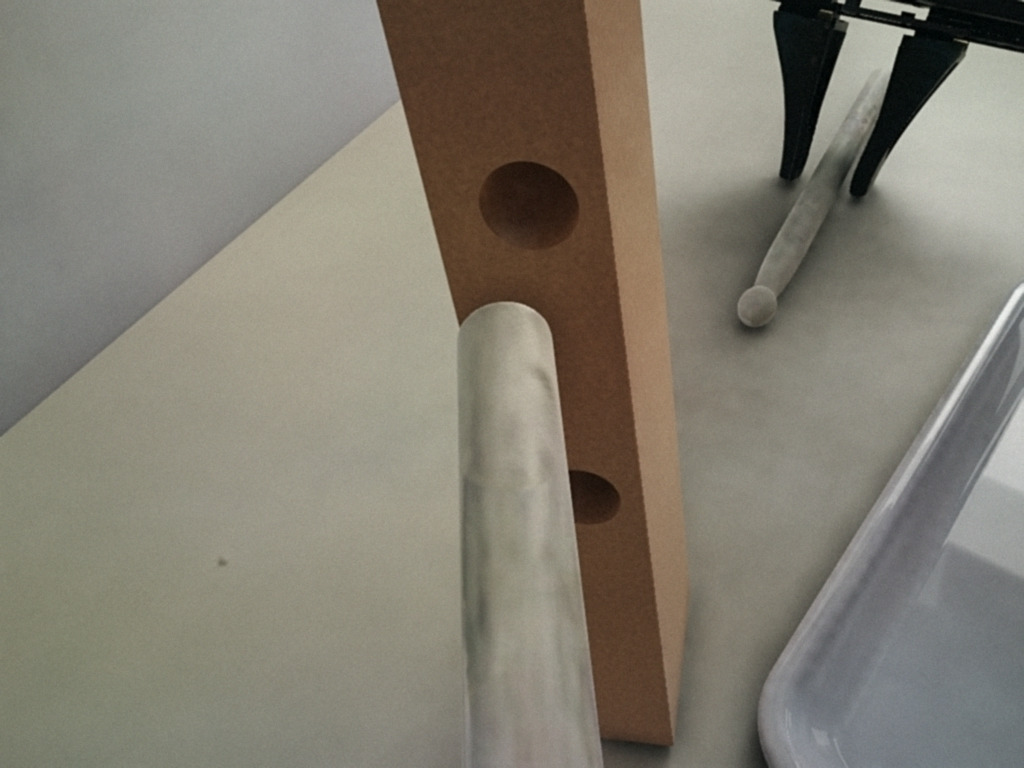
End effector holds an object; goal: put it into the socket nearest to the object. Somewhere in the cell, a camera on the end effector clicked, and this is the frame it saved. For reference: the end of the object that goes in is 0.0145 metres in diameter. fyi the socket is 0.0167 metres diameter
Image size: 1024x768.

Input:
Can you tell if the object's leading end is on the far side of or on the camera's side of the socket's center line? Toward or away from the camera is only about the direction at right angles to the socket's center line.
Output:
Far side
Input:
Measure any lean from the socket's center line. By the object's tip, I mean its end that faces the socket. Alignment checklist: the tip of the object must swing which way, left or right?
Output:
right
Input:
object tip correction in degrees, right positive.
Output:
15
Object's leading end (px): (503, 331)
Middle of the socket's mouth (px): (528, 207)
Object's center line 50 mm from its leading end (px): (521, 610)
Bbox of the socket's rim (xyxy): [479, 161, 579, 249]
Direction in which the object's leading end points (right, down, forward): [-0.05, -0.69, 0.72]
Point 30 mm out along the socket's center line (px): (485, 319)
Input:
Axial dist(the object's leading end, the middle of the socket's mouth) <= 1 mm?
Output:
No
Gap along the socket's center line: 21.1 mm
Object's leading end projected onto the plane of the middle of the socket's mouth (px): (531, 253)
